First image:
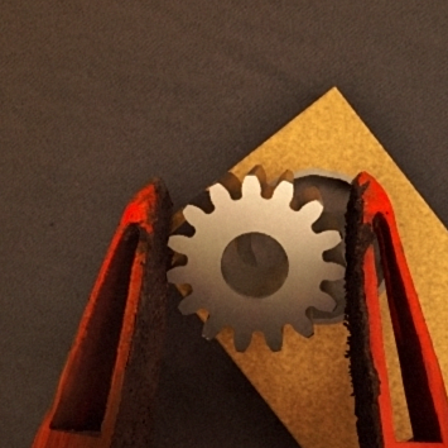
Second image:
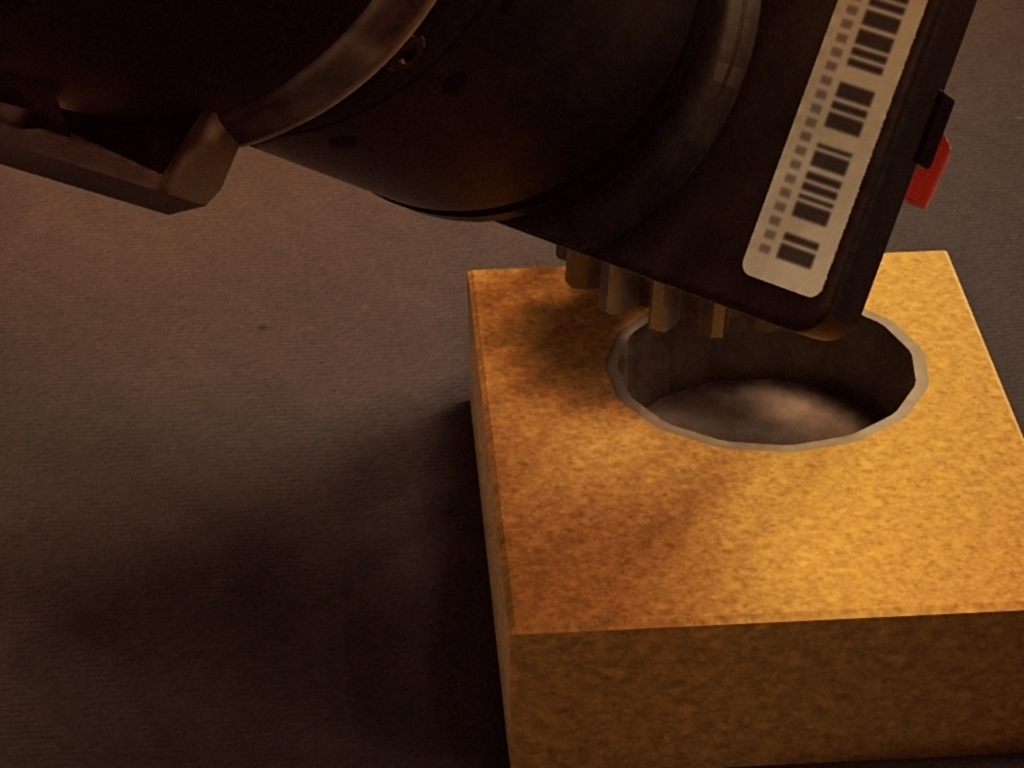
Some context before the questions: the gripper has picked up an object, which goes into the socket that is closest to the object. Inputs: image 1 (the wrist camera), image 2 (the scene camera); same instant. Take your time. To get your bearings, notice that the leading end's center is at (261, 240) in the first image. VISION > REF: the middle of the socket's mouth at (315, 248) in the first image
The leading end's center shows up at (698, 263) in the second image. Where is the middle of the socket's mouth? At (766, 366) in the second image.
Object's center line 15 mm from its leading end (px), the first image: (257, 254)
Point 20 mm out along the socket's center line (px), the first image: (312, 266)
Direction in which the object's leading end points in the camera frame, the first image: [0.06, -0.09, 0.99]
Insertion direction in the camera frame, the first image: [0.12, -0.10, 0.99]
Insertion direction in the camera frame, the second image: [0.01, 0.86, 0.51]
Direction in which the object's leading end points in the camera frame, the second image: [-0.05, 0.84, 0.54]
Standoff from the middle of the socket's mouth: 11 mm
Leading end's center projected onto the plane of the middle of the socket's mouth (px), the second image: (697, 327)
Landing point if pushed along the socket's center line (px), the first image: (266, 232)
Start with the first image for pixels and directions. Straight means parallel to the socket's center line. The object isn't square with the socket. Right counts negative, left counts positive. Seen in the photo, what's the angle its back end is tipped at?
-4°
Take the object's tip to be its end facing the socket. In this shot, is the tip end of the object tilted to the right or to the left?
It's tilted to the left.
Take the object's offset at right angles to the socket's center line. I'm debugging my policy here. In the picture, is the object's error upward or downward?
Upward
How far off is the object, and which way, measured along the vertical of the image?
4 mm toward the top
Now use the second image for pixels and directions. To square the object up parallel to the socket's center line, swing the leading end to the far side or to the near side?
Near side
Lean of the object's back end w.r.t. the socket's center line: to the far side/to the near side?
Near side
